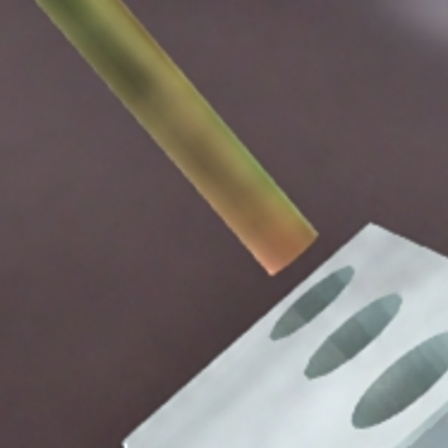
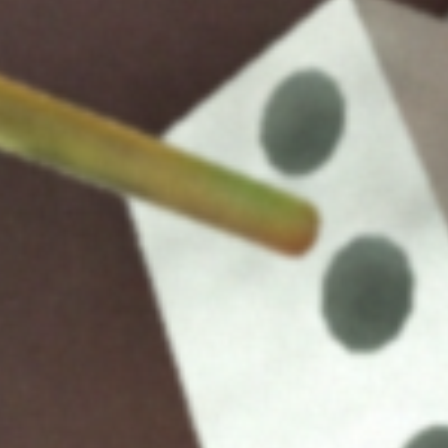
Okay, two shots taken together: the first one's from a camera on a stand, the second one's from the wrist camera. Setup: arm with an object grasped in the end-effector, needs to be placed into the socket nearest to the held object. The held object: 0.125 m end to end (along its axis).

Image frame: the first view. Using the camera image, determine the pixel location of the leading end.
(294, 254)
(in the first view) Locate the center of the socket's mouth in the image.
(352, 335)
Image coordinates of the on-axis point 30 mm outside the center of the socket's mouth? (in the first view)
(138, 84)
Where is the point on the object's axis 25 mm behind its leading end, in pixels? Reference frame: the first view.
(117, 44)
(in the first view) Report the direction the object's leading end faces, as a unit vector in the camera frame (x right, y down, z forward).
[0.64, 0.73, 0.22]
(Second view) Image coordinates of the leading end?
(298, 228)
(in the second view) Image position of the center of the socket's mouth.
(366, 293)
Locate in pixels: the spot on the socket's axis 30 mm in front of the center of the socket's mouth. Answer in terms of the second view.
(140, 224)
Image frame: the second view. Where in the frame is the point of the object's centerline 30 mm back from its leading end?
(63, 135)
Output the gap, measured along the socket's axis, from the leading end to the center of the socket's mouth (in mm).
9 mm
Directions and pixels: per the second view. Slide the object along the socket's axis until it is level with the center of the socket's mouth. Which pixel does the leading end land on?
(358, 248)
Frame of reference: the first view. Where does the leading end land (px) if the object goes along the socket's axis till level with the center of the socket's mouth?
(350, 320)
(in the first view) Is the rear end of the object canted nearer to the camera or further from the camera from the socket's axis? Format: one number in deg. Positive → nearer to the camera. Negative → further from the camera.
-4
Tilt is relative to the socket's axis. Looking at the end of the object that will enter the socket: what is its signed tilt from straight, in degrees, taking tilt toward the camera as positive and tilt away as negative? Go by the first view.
4°
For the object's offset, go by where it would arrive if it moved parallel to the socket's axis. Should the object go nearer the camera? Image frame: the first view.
Yes
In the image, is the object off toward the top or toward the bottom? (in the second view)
Top
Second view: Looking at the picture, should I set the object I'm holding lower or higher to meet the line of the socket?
lower
